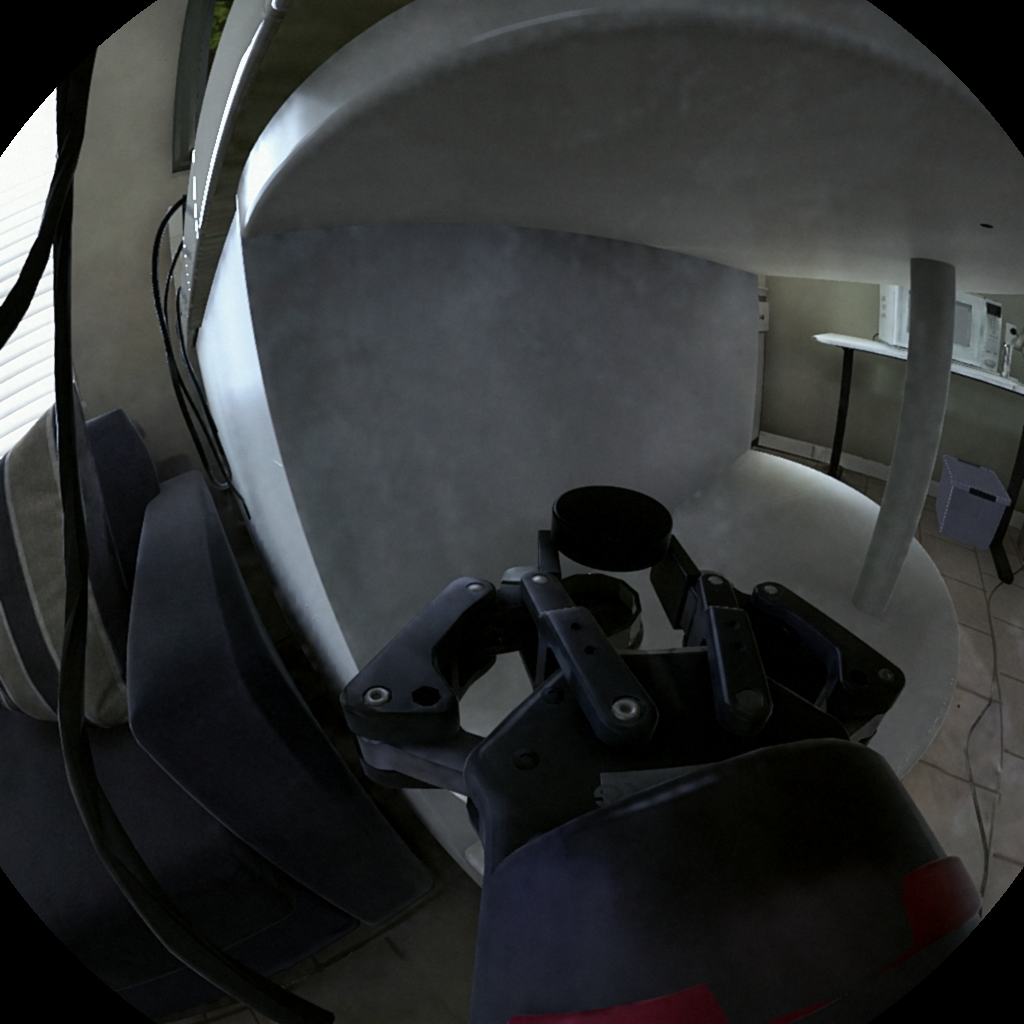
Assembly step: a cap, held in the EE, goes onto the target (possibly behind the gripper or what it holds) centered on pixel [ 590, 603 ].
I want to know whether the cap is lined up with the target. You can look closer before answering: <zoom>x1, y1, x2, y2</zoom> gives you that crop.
<zoom>510, 450, 780, 720</zoom>
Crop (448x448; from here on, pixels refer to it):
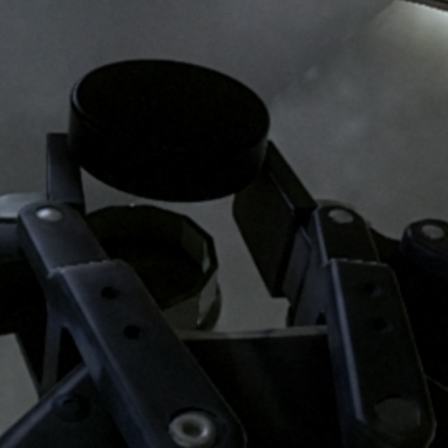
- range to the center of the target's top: 16.3 cm
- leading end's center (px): (165, 145)
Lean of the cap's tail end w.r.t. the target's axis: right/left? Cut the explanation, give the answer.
right
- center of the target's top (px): (132, 254)
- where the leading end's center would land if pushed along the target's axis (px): (163, 214)
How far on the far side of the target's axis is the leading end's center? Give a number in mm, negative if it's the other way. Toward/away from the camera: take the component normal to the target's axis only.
15
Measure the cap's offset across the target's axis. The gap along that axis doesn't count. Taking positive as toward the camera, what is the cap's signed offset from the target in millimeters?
-15 mm
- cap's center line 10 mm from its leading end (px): (171, 107)
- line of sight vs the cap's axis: 59.7°
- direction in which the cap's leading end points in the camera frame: [-0.02, 0.88, 0.47]
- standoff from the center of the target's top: 19 mm
